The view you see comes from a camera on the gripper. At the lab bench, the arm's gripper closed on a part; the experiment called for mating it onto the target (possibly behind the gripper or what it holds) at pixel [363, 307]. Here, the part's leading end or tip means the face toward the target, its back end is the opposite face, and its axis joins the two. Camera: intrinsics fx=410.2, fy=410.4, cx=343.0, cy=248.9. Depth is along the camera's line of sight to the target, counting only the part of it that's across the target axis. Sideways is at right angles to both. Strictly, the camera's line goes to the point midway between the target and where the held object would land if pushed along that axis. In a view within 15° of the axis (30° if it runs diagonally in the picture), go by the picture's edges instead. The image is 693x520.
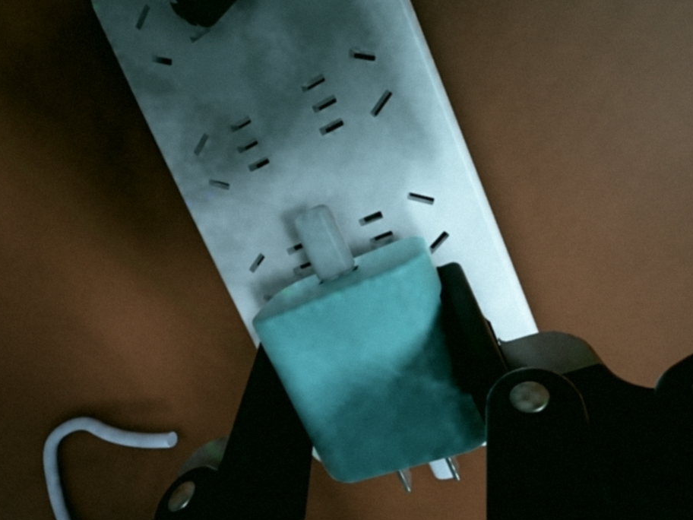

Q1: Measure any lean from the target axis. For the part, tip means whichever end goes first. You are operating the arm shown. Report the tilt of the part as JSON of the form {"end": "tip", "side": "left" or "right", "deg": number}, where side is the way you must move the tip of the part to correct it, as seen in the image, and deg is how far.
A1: {"end": "tip", "side": "right", "deg": 5}
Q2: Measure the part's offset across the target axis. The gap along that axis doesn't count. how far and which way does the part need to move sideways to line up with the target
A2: 7.0 mm left
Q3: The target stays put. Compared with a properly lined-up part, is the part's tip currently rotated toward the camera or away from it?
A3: The tip is rotated 5° away from the camera.
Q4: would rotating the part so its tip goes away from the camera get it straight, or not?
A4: no
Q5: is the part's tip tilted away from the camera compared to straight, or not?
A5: yes
